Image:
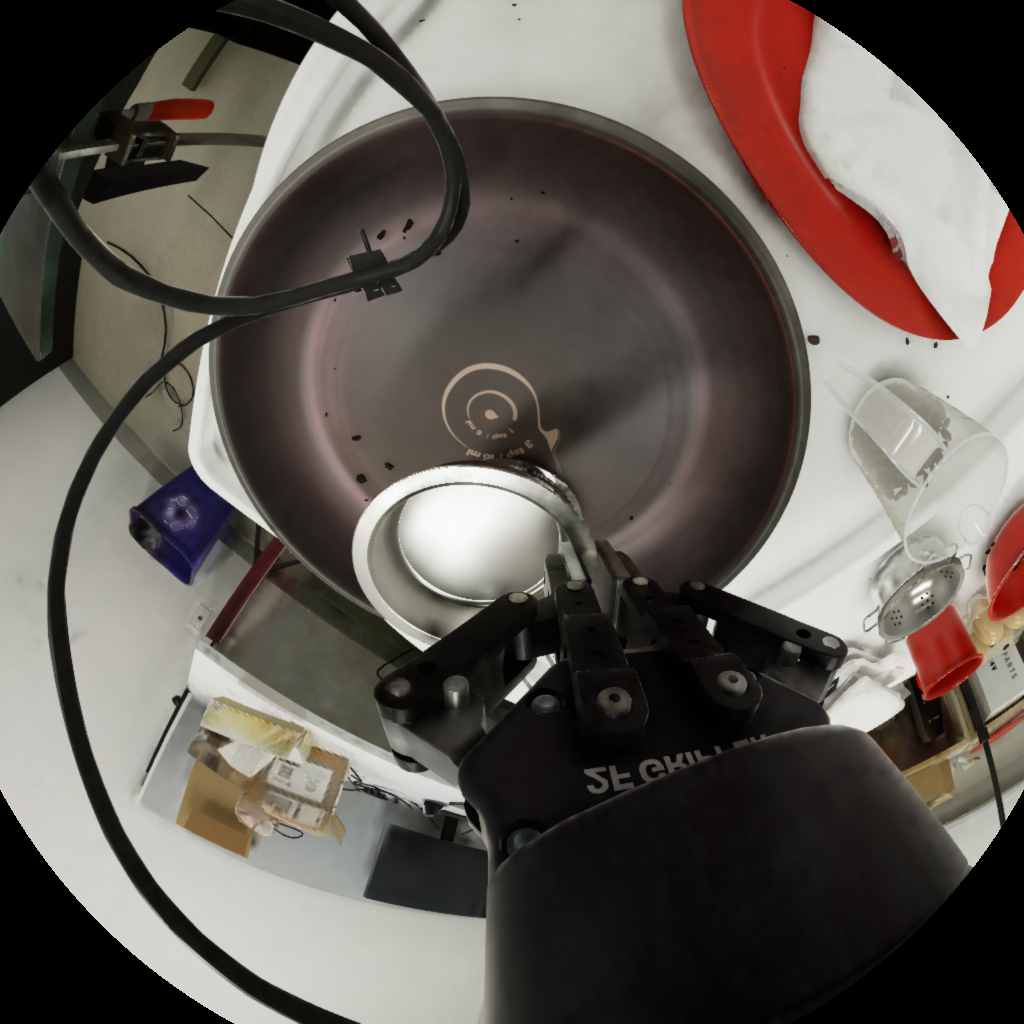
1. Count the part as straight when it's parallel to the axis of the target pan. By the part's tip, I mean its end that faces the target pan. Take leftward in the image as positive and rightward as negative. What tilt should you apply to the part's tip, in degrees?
-5°
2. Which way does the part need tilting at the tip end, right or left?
Right
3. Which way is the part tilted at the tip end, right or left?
Left
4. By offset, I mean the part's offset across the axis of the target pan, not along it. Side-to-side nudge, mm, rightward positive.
-16.0 mm
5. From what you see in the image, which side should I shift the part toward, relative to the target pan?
The left
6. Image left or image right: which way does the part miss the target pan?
Image right
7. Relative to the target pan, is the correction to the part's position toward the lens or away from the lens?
Toward the lens
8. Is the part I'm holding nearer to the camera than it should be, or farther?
It's farther than it should be.
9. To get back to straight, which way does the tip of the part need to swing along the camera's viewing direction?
Toward the camera
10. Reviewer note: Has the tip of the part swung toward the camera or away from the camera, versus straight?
The tip has swung 9° away from the camera.
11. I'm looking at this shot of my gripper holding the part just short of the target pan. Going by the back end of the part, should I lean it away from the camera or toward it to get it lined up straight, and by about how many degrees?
Away from the camera, 9°
